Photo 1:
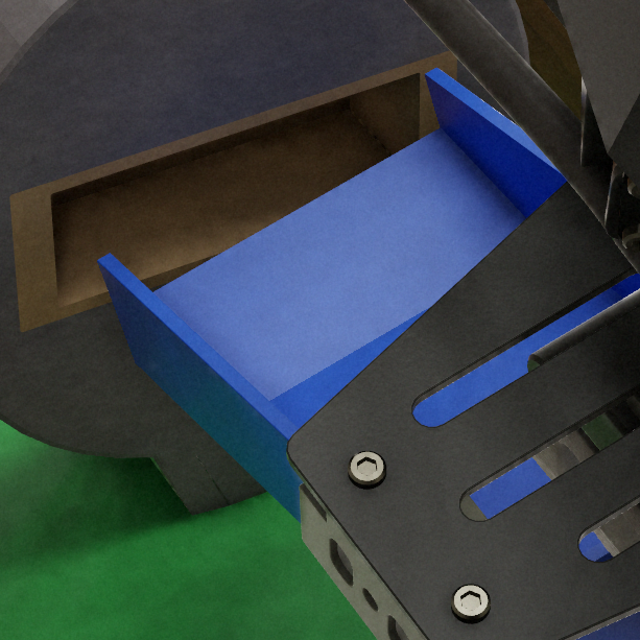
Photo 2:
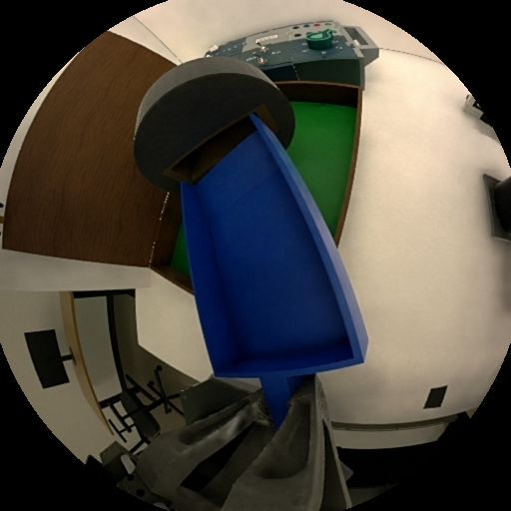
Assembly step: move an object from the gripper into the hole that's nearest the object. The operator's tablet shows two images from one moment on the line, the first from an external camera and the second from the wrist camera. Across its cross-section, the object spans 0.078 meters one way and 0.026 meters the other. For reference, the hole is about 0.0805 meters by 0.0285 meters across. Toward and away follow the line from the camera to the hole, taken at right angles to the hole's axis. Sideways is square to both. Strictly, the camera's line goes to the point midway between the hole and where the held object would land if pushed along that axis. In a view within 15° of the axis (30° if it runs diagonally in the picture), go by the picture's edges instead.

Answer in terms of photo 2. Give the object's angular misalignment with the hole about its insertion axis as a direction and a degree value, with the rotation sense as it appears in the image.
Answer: anticlockwise 11 deg
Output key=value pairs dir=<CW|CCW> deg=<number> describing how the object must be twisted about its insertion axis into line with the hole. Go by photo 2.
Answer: dir=CW deg=11
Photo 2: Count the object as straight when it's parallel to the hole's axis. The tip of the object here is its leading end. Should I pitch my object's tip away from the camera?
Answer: No.
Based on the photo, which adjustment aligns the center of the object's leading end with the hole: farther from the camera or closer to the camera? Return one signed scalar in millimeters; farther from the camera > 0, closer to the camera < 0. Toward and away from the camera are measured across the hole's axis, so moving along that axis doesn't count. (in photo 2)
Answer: +3.3
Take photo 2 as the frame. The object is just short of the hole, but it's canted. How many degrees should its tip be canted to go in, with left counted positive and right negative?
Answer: +2°
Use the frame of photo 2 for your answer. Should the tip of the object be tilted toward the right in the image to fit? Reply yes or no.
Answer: no
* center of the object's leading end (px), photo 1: [285, 214]
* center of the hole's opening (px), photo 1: [240, 189]
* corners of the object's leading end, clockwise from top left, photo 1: [95, 259], [436, 66], [467, 171], [134, 363]
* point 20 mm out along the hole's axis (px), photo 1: [287, 246]
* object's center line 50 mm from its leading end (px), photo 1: [418, 325]
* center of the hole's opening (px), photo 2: [218, 148]
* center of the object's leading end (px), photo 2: [223, 157]
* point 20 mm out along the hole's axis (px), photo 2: [224, 166]
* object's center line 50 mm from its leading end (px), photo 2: [238, 208]
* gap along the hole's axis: 13.8 mm
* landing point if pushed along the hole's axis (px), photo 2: [219, 145]
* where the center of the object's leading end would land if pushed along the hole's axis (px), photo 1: [253, 175]
